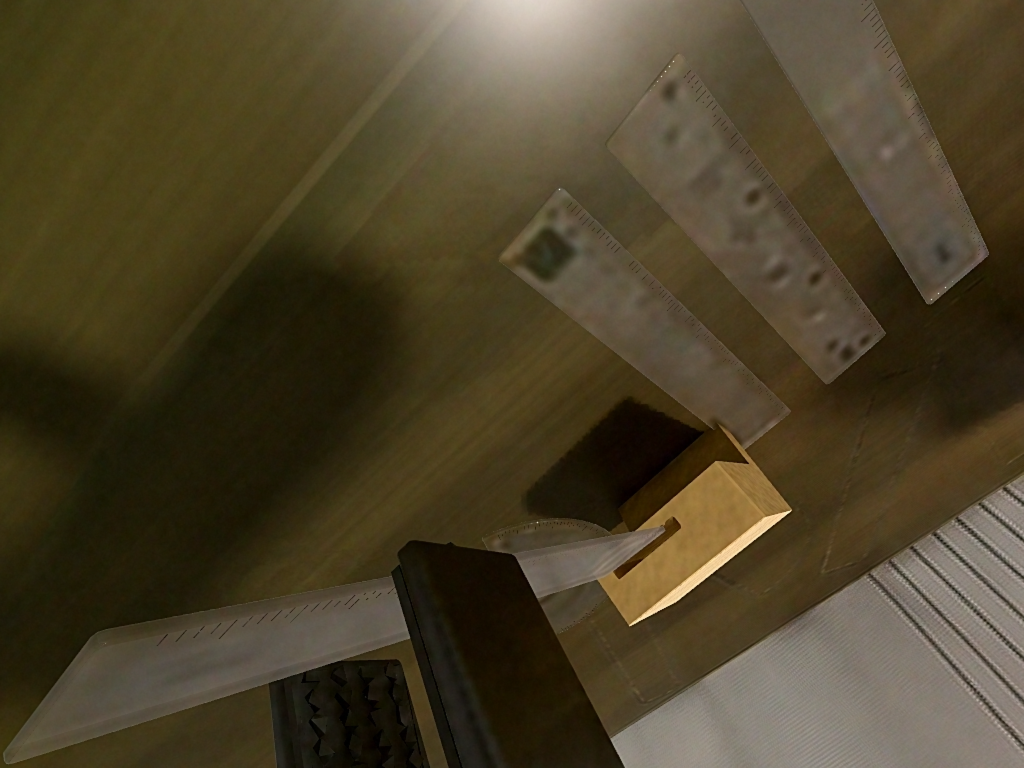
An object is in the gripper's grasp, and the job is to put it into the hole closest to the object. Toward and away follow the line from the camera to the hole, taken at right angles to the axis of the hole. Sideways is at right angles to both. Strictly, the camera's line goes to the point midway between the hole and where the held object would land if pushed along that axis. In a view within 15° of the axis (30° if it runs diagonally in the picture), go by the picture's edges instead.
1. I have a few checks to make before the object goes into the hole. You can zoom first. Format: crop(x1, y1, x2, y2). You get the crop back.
crop(480, 410, 760, 690)
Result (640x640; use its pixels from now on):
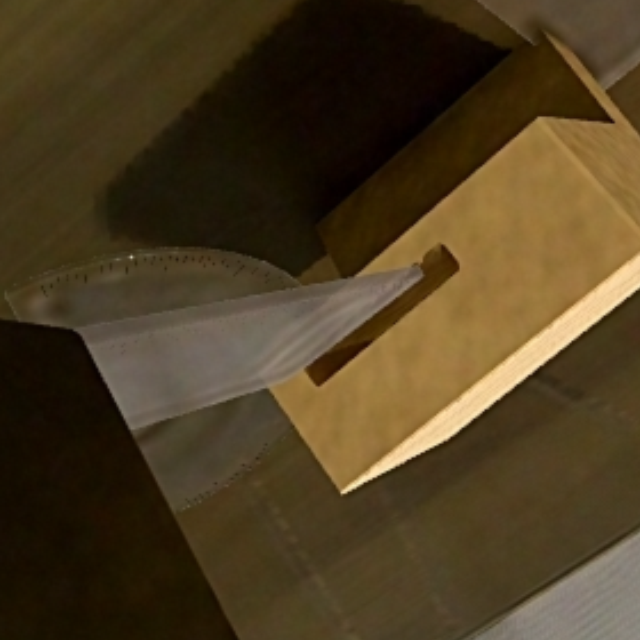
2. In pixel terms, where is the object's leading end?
(352, 324)
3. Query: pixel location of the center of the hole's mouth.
(378, 316)
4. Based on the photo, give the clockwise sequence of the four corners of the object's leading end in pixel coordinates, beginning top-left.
(283, 369), (417, 265), (425, 275), (290, 380)
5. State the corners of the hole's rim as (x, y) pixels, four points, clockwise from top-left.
(298, 362), (440, 240), (462, 267), (317, 389)
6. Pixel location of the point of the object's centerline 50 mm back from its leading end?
(176, 369)
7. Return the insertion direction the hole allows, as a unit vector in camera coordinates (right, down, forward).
[0.55, 0.13, 0.82]
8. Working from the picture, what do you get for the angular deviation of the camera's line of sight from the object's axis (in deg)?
24°
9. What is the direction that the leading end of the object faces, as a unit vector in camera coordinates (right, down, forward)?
[0.57, 0.13, 0.81]
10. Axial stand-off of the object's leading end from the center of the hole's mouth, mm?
14.9 mm
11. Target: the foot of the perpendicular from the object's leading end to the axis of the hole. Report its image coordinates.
(340, 326)
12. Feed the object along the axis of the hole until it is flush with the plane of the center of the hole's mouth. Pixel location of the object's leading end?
(389, 314)
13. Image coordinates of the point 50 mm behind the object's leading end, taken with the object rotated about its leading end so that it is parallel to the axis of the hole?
(183, 368)
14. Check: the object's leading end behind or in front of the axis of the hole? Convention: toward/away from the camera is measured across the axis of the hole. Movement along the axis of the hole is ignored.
In front
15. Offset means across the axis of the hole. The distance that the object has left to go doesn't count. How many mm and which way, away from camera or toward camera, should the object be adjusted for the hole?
1.9 mm away from the camera.
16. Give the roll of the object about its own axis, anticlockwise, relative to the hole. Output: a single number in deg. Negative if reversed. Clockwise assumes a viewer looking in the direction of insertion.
-3
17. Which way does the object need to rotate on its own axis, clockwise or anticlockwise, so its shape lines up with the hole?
Anticlockwise
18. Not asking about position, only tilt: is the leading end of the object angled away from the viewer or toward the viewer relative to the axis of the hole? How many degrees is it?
Toward, 1°
